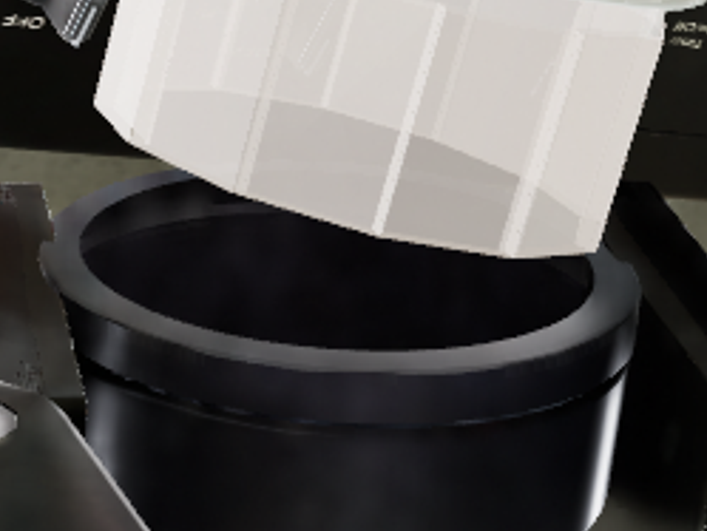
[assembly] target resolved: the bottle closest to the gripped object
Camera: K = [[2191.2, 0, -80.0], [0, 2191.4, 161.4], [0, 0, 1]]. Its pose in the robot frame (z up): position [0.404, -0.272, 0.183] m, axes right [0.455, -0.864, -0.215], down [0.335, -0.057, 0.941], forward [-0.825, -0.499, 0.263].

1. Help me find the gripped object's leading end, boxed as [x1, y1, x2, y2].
[37, 156, 641, 370]
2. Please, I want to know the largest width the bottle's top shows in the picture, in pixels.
522 px
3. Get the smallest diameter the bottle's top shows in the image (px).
113 px
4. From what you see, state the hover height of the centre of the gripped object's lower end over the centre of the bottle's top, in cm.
0.64 cm
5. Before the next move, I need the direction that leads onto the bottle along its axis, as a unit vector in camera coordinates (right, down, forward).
[0.21, -0.94, -0.26]
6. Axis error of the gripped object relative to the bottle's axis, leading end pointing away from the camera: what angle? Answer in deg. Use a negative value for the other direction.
-6
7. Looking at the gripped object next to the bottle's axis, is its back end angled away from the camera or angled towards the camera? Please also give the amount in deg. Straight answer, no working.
away, 6°
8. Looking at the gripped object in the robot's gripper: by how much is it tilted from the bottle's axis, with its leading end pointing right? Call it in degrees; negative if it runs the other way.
-11
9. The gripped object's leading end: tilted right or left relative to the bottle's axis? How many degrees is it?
left, 11°
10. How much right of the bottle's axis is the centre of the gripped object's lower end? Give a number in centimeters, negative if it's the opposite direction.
0.07
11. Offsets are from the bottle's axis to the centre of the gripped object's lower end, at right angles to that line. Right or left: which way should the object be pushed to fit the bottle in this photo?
It should be pushed to the left.
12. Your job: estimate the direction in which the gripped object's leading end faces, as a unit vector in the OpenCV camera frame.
[0.00, -0.95, -0.32]
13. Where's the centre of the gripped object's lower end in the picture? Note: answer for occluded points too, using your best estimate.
(332, 250)
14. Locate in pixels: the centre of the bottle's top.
(346, 162)
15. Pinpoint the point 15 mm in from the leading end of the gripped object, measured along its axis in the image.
(321, 444)
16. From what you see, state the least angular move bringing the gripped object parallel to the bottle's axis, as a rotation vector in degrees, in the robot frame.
[-13, -3, 0]
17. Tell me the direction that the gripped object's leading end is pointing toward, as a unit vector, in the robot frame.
[-0.05, 0.22, -0.97]
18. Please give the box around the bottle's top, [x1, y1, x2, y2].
[98, 83, 602, 257]
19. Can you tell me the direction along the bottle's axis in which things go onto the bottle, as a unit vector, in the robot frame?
[0.00, 0.00, -1.00]
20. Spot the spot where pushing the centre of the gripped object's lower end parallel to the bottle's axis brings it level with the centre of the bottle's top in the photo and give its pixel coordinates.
(357, 164)
